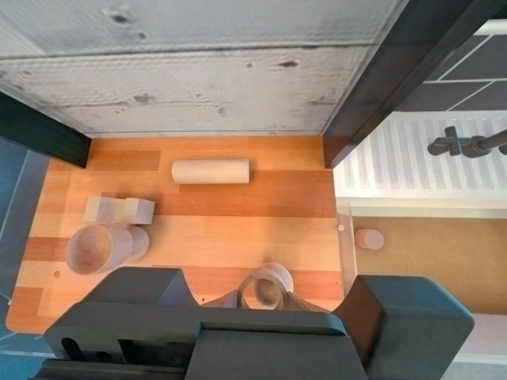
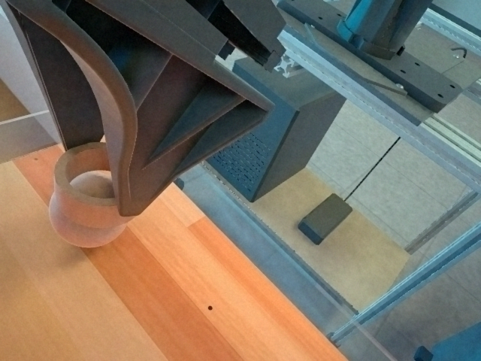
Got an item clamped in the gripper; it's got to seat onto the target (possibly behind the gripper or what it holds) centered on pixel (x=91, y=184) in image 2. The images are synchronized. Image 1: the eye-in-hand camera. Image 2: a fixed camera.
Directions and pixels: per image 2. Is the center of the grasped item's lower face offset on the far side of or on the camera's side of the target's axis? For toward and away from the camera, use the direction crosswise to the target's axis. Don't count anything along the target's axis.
Camera's side
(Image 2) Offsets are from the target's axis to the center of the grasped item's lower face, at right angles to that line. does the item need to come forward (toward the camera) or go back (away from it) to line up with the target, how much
back, 8.3 mm
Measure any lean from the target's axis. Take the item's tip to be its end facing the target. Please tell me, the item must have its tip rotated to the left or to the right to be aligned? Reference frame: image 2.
To the right.
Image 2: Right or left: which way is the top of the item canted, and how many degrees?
Right, 2 degrees
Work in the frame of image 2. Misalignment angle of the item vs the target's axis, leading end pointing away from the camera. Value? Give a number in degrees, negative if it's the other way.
-2
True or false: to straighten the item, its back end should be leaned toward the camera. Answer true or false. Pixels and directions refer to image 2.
true
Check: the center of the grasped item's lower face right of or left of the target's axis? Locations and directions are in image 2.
Right
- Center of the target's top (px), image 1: [273, 292]
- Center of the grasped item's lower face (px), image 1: [262, 292]
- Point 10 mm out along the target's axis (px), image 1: [273, 296]
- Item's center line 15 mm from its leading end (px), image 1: [262, 300]
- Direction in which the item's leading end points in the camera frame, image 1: [0.05, 0.17, 0.99]
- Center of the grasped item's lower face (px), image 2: [102, 193]
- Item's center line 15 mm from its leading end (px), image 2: [104, 172]
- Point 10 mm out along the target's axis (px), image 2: [91, 171]
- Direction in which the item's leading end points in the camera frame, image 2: [-0.31, 0.68, 0.66]
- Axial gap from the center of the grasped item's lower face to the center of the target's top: 3.1 mm
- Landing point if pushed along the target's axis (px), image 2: [102, 197]
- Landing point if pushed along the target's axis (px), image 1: [262, 291]
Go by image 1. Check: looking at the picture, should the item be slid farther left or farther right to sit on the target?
Farther right
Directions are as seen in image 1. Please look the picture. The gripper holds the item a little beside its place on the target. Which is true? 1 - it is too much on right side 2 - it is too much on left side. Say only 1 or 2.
2
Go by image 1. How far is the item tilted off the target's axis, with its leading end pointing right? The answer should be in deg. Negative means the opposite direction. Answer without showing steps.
0
